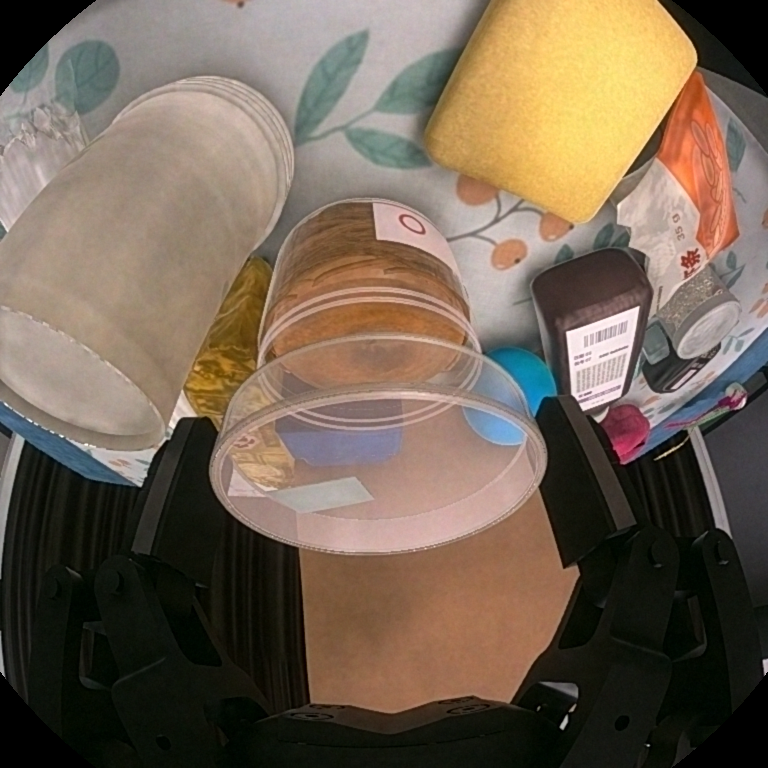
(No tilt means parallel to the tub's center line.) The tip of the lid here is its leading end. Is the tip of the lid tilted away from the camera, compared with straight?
Yes
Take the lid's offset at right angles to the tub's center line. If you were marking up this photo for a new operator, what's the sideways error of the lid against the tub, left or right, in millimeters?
Right, 0.7 mm
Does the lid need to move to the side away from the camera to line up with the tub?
Yes
